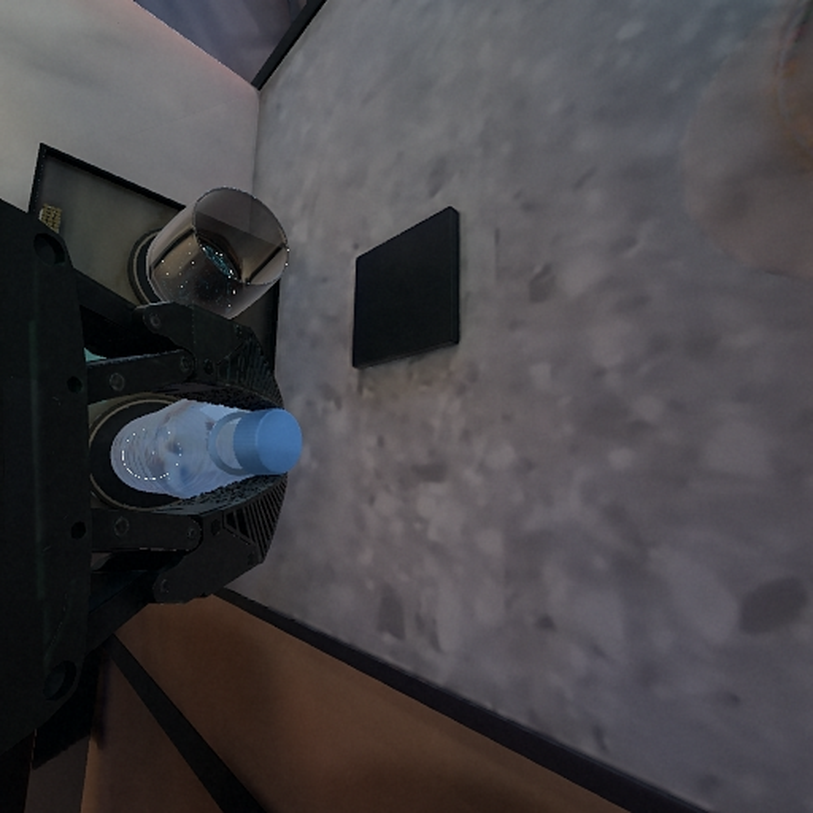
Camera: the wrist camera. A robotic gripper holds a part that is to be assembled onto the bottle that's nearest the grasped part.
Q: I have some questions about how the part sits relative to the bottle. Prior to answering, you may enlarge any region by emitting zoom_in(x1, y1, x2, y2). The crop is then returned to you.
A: zoom_in(160, 380, 320, 540)
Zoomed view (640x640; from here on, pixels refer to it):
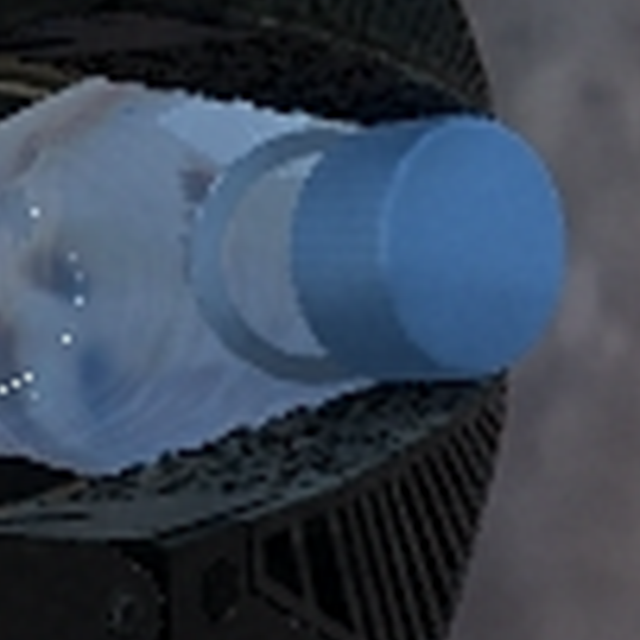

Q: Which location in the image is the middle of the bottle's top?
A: (363, 251)

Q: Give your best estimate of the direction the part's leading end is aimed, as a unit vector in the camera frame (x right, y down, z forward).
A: [-0.89, 0.10, 0.44]

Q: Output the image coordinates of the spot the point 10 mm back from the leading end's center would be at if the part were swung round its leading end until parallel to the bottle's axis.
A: (434, 248)

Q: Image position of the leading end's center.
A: (393, 252)

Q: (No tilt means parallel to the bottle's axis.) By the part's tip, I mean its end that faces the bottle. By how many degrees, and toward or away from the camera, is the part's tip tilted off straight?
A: 17 degrees, toward the camera.

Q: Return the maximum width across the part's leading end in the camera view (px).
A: 257

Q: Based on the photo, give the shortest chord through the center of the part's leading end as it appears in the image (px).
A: 197

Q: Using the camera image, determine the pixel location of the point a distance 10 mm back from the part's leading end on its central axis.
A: (457, 247)

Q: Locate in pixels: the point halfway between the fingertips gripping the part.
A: (454, 247)

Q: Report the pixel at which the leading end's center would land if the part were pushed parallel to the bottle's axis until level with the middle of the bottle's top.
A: (366, 255)
